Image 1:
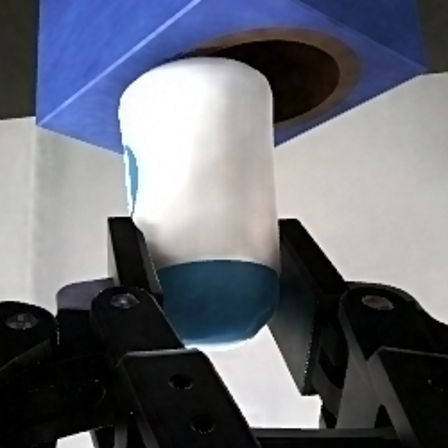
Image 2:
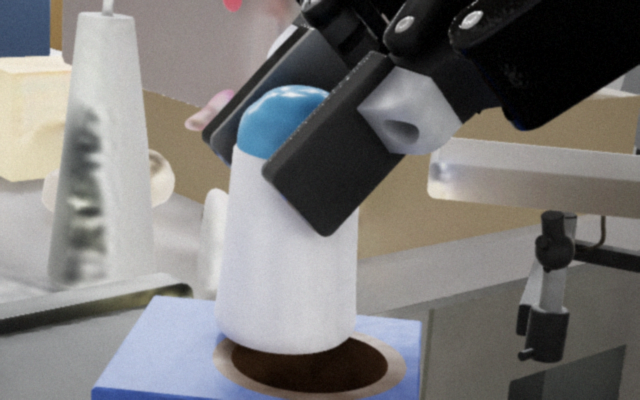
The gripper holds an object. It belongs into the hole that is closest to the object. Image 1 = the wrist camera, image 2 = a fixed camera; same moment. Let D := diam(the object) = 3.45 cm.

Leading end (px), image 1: (193, 94)
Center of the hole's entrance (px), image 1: (254, 88)
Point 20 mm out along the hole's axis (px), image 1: (261, 165)
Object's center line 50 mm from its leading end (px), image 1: (209, 301)
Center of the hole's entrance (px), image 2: (309, 359)
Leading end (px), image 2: (284, 329)
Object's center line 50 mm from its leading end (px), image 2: (298, 130)
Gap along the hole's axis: 2.0 mm
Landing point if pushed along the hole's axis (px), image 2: (283, 336)
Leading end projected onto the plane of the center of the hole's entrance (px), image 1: (192, 86)

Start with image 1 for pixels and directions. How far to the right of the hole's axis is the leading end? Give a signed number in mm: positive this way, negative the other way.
-13.9

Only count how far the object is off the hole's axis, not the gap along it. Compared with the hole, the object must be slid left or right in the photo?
Right

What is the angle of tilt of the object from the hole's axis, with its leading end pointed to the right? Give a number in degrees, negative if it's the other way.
-1

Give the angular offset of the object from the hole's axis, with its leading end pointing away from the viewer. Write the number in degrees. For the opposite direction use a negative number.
-1
